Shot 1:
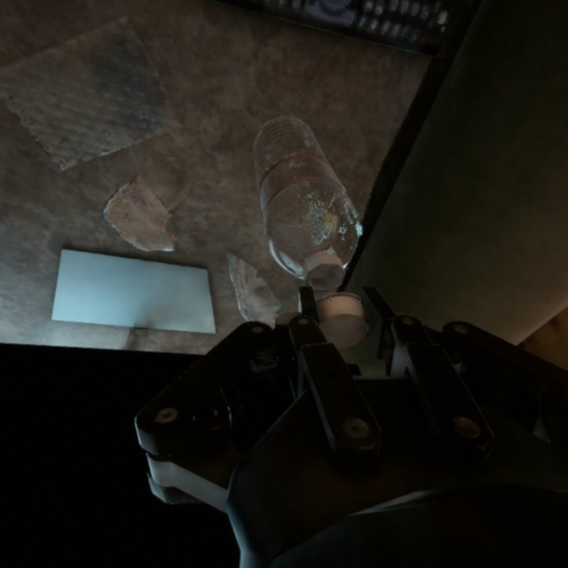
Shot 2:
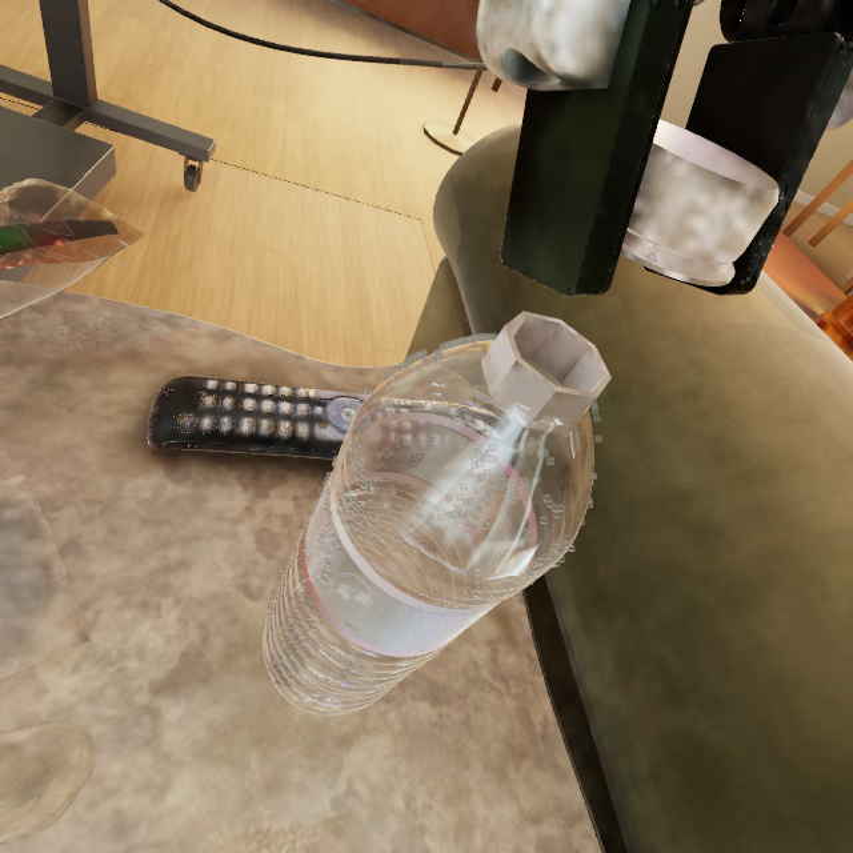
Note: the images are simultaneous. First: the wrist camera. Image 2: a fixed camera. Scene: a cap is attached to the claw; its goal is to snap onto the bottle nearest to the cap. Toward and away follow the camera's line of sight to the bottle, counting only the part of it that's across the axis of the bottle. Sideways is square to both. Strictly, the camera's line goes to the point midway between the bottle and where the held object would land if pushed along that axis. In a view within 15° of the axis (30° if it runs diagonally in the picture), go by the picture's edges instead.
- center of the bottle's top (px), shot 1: (325, 278)
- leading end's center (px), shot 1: (336, 312)
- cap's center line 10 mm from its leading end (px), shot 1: (340, 327)
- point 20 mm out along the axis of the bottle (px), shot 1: (332, 303)
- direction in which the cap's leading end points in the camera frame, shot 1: [-0.07, -0.64, 0.76]
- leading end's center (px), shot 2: (646, 236)
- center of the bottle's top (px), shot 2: (558, 352)
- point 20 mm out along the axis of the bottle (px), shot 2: (619, 272)
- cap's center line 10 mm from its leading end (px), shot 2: (684, 176)
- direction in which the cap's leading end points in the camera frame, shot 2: [-0.29, 0.68, 0.67]
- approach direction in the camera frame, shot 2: [-0.36, 0.61, 0.70]
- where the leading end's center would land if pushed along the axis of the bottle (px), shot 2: (559, 351)
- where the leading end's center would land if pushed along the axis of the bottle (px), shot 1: (326, 277)
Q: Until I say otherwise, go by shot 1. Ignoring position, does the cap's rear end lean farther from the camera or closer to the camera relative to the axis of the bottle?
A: closer
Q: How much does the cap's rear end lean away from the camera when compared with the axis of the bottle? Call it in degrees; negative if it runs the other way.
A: -6
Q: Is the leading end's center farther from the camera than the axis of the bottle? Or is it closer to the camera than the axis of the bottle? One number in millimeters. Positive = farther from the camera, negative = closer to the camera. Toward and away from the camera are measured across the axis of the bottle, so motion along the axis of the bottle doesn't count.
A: -0.3
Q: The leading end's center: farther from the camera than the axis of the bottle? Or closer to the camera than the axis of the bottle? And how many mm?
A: closer, 0.3 mm
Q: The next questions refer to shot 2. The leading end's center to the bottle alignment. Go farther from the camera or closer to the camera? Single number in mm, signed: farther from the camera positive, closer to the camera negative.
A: -0.7
